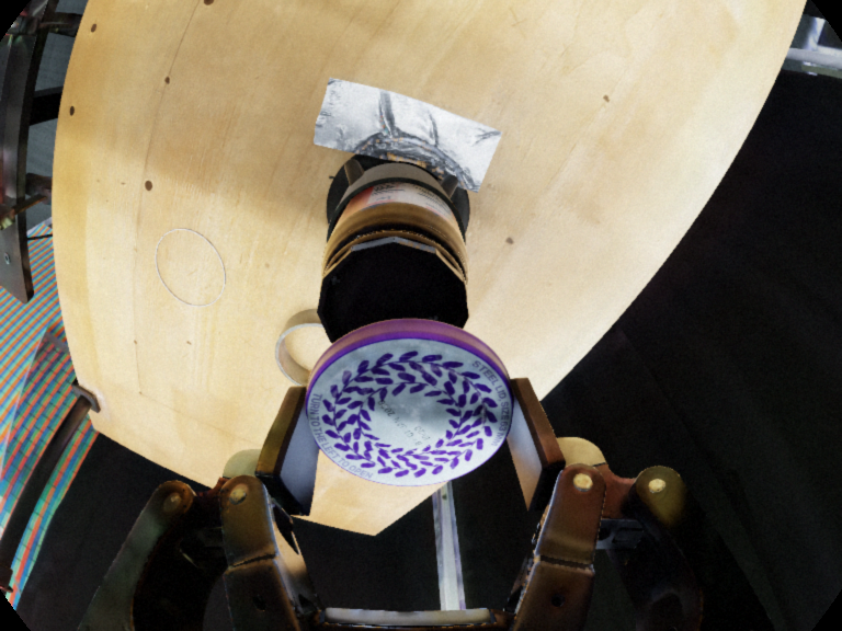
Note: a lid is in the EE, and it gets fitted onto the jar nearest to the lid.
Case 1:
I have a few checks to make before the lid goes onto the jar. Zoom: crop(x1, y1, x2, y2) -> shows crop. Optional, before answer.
crop(200, 160, 620, 580)
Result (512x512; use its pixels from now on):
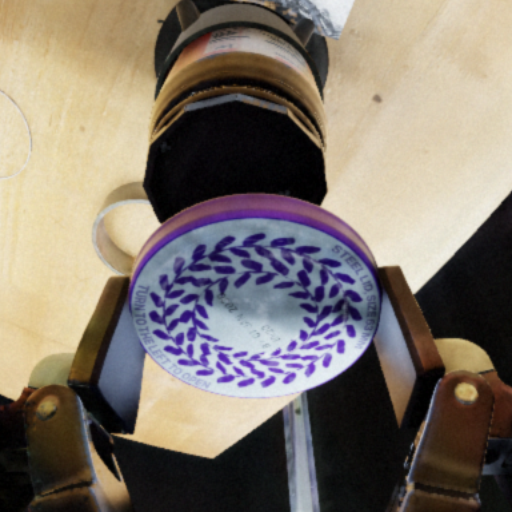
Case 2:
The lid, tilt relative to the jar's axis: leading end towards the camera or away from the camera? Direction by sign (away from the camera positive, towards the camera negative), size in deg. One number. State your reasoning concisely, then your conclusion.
Leading end at [255, 304]
10 mm back along its center line: [255, 331]
If it were straight, that would be at [255, 335]
The difference has a component of 3.0 px towards the camera
At about 2.38 px/mm, that's 3.0 / 2.38 = 1.3 mm
Its tail end leans asin(1.3 / 10) = 7° that way, so its leading end points away from the camera
Final answer: 7
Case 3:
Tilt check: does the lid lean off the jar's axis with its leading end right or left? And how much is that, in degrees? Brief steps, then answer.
Leading end at [255, 304]
10 mm back along its center line: [255, 331]
If it were straight, that would be at [255, 335]
The difference has a component of 0.2 px left
At about 4.07 px/mm, that's 0.2 / 4.07 = 0.0 mm
Its tail end leans asin(0.0 / 10) = 0° that way
Final answer: 0 deg
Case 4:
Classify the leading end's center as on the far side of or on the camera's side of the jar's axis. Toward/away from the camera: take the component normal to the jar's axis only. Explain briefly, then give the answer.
Leading end at [255, 304], jar at [234, 188]
Gap along the axis ≈ 39.6 mm
Pushed straight on, it lands at [254, 213]
Its miss has a component of 24.5 px away from the camera
Scale that way ≈ 2.49 px/mm
Offset = 24.5 / 2.49 = 9.8 mm
Final answer: far side
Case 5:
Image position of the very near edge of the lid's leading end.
[260, 191]
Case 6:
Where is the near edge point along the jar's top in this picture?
[236, 101]
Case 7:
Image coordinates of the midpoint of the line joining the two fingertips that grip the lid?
[255, 285]
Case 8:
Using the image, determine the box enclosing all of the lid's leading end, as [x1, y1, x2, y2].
[130, 192, 379, 380]
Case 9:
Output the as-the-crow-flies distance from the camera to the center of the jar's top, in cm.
13.5 cm
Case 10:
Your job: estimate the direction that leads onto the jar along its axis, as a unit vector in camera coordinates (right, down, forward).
[-0.03, -0.56, 0.83]
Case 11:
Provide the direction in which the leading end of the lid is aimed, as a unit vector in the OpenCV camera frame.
[-0.03, -0.45, 0.89]
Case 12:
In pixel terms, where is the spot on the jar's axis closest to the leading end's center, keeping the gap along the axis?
[229, 278]
